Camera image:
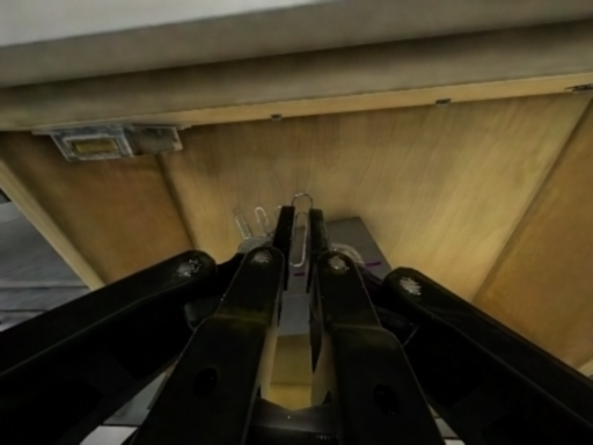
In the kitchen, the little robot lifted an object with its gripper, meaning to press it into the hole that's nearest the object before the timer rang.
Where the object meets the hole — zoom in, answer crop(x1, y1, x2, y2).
crop(240, 210, 360, 330)
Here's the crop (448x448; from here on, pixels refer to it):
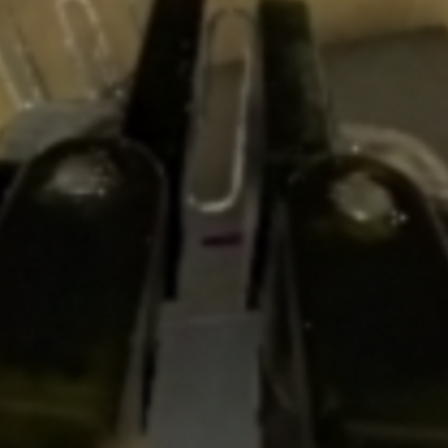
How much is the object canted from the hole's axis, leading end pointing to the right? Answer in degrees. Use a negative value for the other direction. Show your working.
Leading end at (207, 210)
30 mm back along its center line: (222, 55)
If it were straight, that would be at (161, 58)
The difference has a component of 59.4 px to the right
At about 6.79 px/mm, that's 59.4 / 6.79 = 8.7 mm
Its tail end leans asin(8.7 / 30) = 17° that way, so its leading end points to the left
So: -17
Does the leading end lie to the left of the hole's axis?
yes
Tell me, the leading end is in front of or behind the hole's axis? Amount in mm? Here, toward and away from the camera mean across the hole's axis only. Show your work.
Leading end at (207, 210), hole at (231, 239)
Gap along the axis ≈ 14.4 mm
Pushed straight in, it lands at (225, 270)
Its miss has a component of 27.3 px toward the viewer
Scale that way ≈ 4.0 px/mm
Offset = 27.3 / 4.0 = 6.8 mm
So: 6.8 mm in front
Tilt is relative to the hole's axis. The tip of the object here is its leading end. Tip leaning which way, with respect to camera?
Away from the camera.
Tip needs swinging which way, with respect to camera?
Toward the camera.
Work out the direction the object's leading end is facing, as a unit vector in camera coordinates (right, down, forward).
[-0.08, 0.88, 0.48]
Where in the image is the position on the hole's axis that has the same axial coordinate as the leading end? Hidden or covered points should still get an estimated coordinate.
(214, 181)
